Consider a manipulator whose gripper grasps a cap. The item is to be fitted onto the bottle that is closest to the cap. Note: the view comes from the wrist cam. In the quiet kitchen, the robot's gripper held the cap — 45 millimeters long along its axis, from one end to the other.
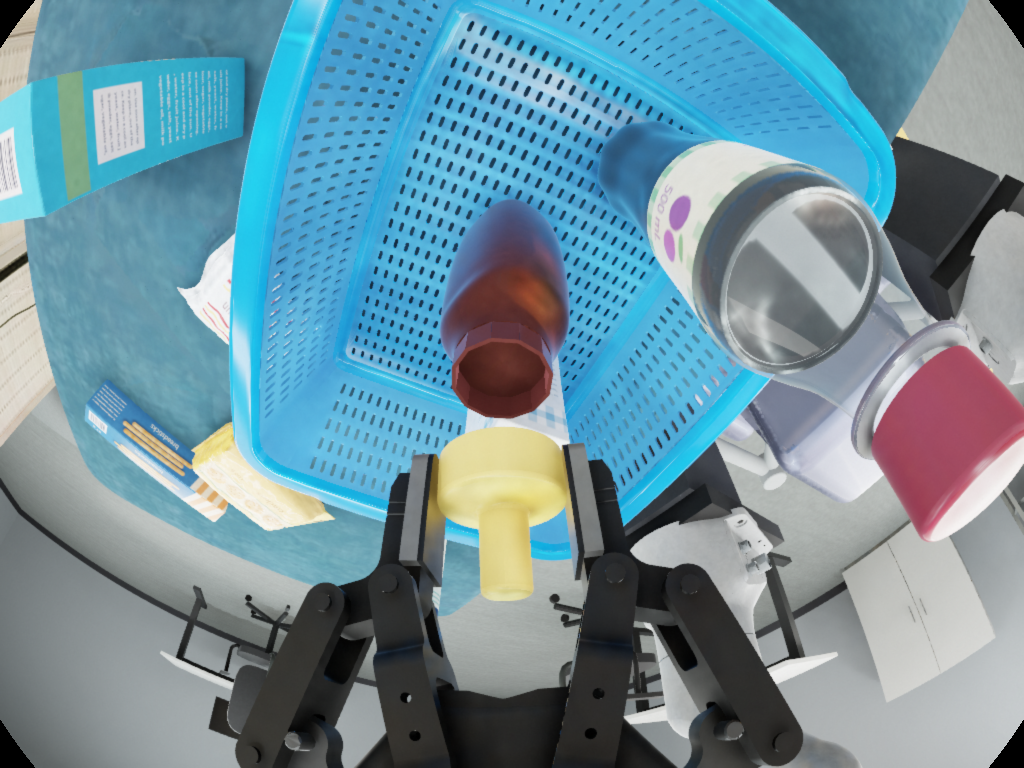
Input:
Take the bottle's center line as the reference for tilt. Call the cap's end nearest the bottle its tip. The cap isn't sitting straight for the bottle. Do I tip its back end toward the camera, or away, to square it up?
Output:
Toward
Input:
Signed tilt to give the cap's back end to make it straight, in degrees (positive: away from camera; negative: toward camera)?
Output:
-10°
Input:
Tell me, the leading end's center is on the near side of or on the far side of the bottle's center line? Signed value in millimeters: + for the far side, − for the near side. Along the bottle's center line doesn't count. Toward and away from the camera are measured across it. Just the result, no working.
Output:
18
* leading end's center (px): (500, 462)
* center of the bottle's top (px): (501, 381)
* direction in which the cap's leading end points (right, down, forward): [-0.05, -0.74, 0.67]
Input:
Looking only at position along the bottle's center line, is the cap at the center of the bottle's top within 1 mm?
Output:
no
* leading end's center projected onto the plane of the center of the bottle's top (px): (502, 420)
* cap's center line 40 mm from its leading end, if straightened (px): (497, 572)
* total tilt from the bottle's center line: 10 degrees
